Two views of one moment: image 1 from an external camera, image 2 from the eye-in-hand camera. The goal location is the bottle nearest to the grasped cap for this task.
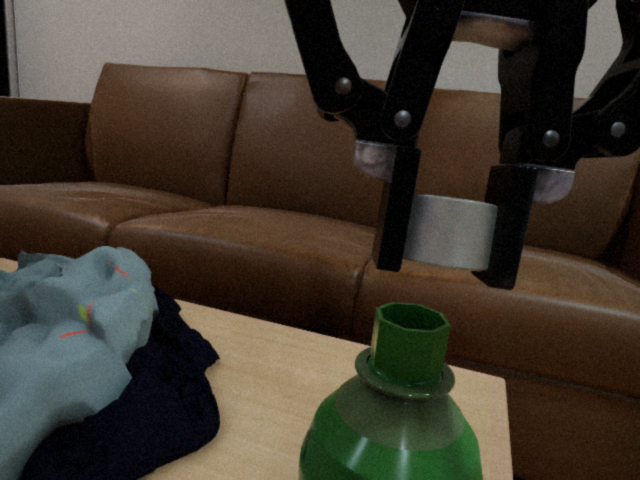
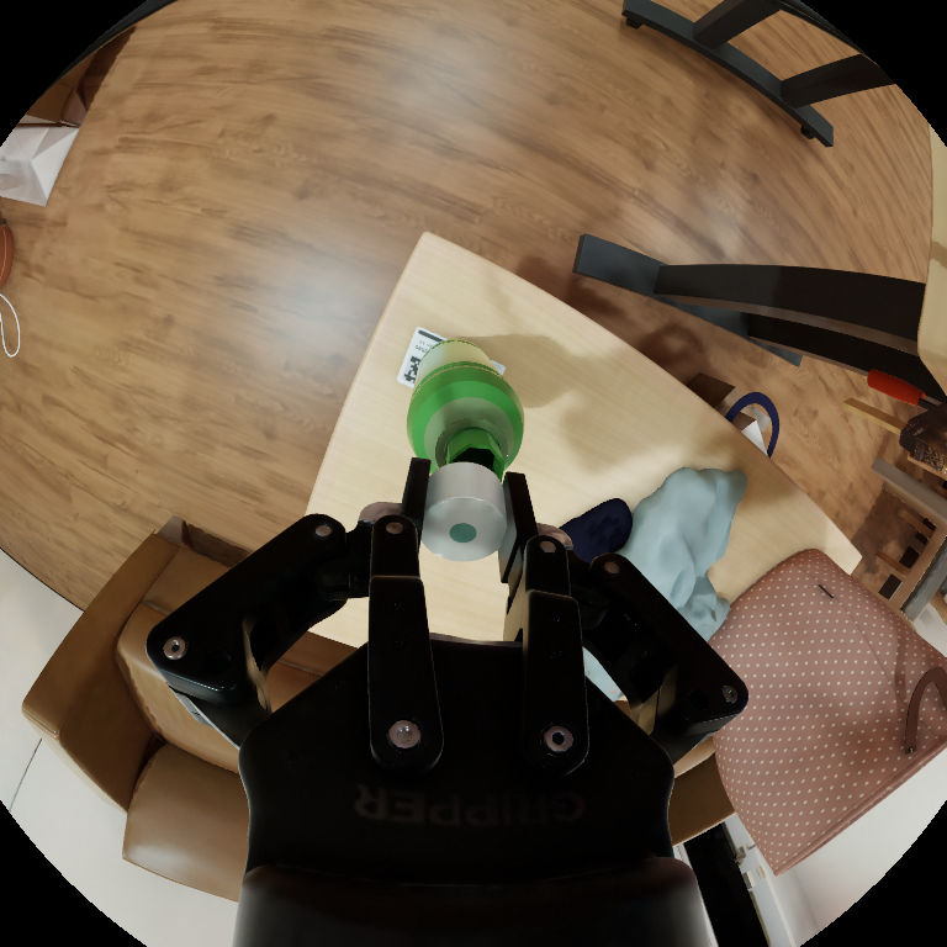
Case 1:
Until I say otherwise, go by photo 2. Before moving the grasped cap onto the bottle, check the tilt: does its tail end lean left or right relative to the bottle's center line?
left

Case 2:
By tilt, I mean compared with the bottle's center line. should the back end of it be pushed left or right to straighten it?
right

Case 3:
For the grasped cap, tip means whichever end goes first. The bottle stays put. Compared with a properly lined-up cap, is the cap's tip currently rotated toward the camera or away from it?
The tip is rotated 9° toward the camera.

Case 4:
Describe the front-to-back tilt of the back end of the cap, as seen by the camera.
Leaning away from the camera
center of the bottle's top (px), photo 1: (412, 316)
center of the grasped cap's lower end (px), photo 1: (439, 262)
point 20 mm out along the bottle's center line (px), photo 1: (421, 258)
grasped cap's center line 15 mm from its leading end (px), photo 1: (446, 216)
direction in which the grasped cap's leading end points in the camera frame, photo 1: [-0.14, 0.99, 0.07]
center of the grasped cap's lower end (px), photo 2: (463, 494)
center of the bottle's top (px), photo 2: (476, 470)
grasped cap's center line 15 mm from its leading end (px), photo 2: (463, 521)
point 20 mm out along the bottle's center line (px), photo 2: (481, 493)
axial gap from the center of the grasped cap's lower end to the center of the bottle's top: 18.7 mm
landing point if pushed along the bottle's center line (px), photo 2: (460, 472)
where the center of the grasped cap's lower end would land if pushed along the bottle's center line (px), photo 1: (430, 316)
